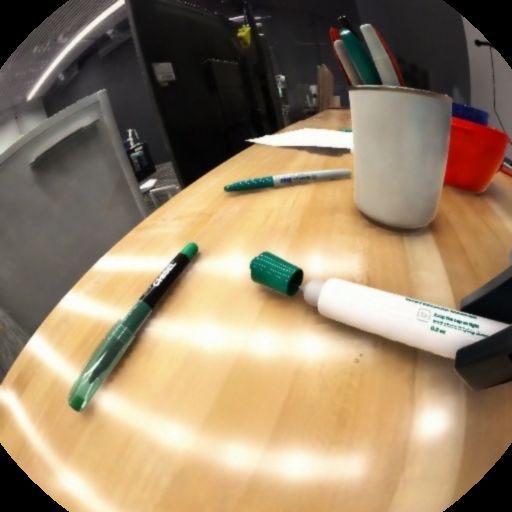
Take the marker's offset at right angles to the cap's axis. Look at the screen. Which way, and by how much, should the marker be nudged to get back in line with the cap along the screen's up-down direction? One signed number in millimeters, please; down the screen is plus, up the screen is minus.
-1 mm

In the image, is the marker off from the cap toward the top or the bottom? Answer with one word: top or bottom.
bottom

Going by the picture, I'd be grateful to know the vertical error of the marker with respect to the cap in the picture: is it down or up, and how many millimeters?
Down, 1 mm

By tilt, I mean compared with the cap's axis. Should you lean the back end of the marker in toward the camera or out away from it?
away

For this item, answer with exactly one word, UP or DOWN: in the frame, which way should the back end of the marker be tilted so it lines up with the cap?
DOWN

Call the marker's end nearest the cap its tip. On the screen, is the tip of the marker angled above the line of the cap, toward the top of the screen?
No
